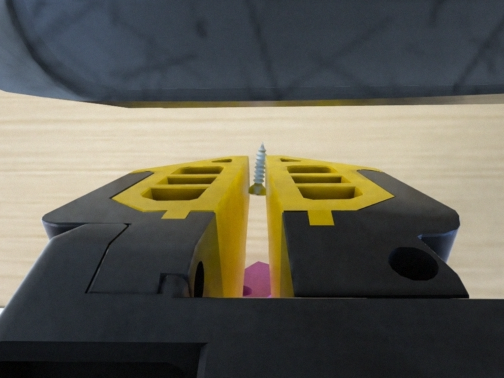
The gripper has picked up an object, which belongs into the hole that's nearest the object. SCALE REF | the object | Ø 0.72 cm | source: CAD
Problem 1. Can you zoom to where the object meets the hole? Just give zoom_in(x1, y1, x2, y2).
zoom_in(150, 120, 380, 350)
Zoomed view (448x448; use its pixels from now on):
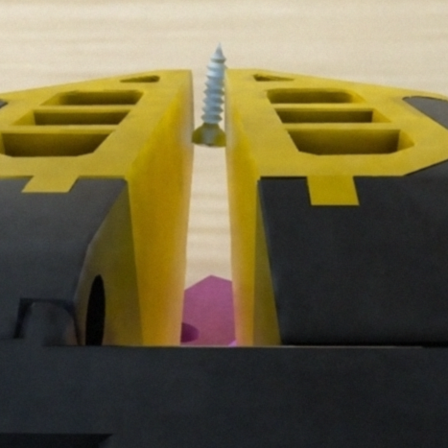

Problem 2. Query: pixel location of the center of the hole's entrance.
(175, 331)

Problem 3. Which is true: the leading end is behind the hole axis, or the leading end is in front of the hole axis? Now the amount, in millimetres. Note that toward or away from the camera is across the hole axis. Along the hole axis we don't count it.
Behind, 5 mm

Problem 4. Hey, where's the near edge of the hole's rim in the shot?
(174, 342)

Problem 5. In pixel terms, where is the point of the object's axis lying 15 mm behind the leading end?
(218, 51)

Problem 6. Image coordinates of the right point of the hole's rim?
(200, 334)

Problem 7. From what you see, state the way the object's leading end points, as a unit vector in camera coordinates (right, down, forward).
[-0.11, 0.98, 0.17]

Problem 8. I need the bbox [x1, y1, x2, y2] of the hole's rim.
[151, 321, 200, 342]

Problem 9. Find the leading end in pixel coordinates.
(208, 145)

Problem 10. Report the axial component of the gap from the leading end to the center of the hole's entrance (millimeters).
30 mm
